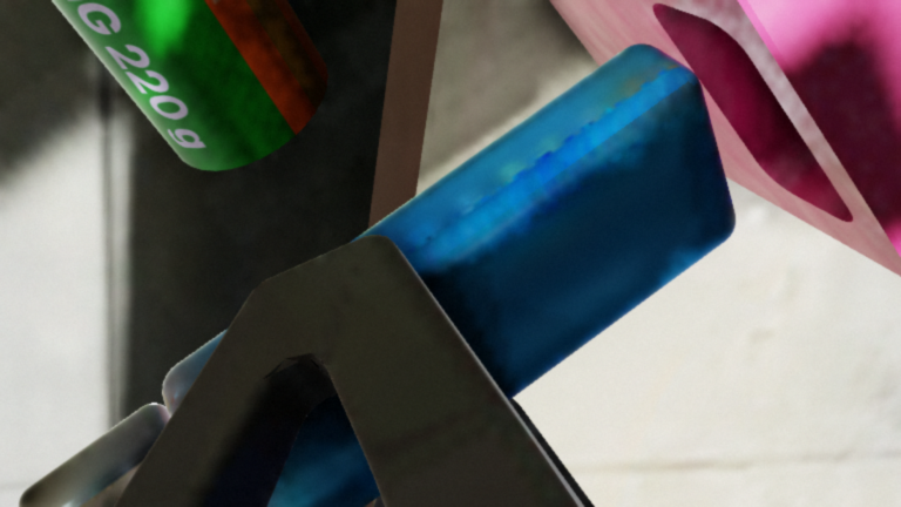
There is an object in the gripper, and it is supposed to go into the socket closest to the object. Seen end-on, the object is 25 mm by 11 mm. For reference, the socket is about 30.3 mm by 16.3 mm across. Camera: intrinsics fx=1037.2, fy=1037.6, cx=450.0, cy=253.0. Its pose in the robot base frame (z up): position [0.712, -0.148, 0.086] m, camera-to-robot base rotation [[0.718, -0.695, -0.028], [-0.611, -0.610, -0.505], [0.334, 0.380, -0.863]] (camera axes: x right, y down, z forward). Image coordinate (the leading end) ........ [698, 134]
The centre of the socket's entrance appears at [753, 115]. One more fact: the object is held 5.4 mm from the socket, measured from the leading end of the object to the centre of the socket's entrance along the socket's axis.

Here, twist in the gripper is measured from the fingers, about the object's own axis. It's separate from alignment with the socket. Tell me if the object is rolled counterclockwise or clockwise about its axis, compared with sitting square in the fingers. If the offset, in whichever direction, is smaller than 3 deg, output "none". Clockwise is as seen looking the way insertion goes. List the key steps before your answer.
Across its leading end, its midline runs from [668, 113] to [729, 156]
Square in the fingers, that would run from [669, 116] to [728, 153]
So it's rolled about 4° clockwise
Final answer: clockwise
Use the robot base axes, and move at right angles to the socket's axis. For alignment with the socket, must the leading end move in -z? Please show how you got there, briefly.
Move down in the image ≈ 2.6 mm, along [0.00, -0.81, 0.58]
Move away from the camera ≈ -0.2 mm, along [0.00, -0.58, -0.81]
z: 2.6 × 0.58 + -0.2 × -0.81 = 1.7 mm
Final answer: no
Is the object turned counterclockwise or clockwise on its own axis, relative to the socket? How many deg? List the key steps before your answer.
Across its leading end, its midline runs from [668, 113] to [729, 156]
Matched to the socket, that would run from [671, 121] to [726, 147]
So it's rolled about 13° clockwise
Final answer: 13 deg clockwise
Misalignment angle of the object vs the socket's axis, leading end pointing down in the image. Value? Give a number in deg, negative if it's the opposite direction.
8
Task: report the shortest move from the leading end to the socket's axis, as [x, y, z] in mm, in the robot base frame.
[0.0, -2.0, 1.7]
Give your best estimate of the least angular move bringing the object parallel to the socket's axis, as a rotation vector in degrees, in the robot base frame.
[0, -2, 11]
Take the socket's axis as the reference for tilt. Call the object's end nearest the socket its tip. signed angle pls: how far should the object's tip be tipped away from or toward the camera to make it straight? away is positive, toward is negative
-8°
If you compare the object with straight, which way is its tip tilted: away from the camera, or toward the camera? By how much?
Away from the camera, 8 degrees
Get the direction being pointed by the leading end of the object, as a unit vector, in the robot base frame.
[0.98, -0.19, -0.03]
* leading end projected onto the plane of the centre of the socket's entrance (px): [735, 98]
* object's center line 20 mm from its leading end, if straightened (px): [562, 265]
